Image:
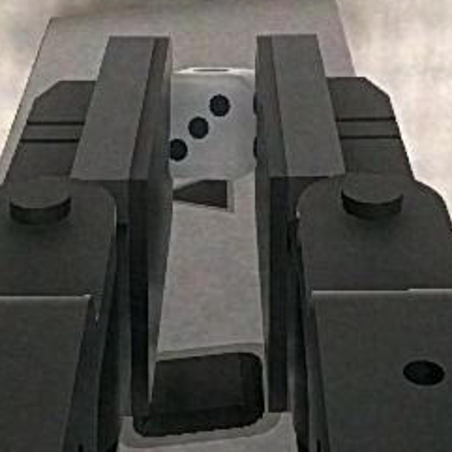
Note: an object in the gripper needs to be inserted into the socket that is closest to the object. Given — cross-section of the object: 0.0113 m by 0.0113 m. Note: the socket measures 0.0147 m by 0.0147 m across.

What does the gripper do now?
Swing the object's back end 6° left and 16° toward the camera, pivoting on its leading end. Turn it 13° counterclockwise, as seen from its back end. Move the object 3.8 mm left. Then push it straight in.
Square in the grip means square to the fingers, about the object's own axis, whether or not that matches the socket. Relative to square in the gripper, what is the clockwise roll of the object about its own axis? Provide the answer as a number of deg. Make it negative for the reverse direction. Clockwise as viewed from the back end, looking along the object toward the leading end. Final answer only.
14
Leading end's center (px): [211, 174]
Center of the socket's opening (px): [199, 392]
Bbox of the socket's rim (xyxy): [130, 349, 265, 439]
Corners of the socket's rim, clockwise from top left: [138, 362], [261, 349], [265, 424], [130, 439]
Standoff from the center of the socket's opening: 25.7 mm
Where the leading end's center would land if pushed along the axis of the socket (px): [232, 389]
